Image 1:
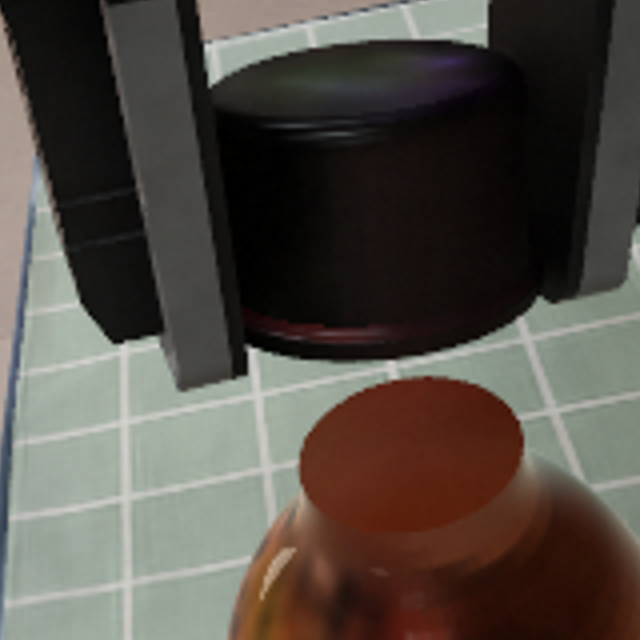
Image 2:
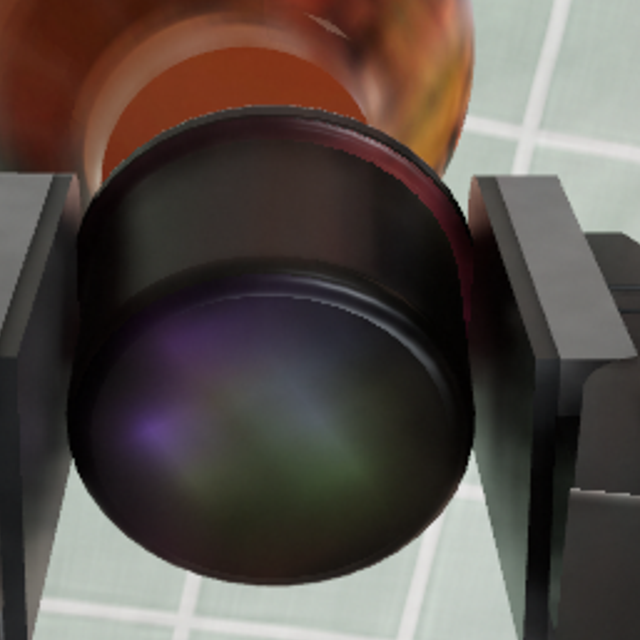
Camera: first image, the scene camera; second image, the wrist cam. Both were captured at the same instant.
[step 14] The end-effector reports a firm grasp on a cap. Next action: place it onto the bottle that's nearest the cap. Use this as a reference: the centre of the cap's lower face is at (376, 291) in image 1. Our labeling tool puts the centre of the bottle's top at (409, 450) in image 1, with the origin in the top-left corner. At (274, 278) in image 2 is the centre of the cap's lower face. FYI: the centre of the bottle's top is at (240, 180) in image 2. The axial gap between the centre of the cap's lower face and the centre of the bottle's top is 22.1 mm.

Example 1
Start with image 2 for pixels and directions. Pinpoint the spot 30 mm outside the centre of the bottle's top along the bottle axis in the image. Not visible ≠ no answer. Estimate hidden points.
(283, 317)

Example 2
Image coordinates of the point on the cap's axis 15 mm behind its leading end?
(271, 391)

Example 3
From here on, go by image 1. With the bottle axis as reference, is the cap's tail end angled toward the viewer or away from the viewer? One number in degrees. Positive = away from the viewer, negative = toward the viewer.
12

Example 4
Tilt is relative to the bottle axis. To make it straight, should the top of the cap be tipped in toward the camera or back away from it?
It should be tipped 12 degrees in toward the camera.

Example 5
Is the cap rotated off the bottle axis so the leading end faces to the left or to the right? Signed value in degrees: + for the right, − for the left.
-6

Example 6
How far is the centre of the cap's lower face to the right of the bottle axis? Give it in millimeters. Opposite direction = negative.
-0.4

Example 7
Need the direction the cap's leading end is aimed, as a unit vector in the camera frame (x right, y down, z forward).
[0.09, 0.80, 0.59]

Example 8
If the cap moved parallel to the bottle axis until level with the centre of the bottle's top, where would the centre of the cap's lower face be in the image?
(405, 450)

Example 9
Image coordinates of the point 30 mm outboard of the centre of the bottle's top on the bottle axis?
(368, 223)

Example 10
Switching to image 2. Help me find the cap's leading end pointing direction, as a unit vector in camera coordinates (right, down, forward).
[0.03, -0.47, 0.88]

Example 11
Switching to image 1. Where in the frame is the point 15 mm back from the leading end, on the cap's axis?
(364, 141)

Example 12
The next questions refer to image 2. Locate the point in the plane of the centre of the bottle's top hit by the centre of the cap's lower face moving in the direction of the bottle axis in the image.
(244, 181)

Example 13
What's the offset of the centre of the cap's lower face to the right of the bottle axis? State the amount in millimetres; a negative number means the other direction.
0.3
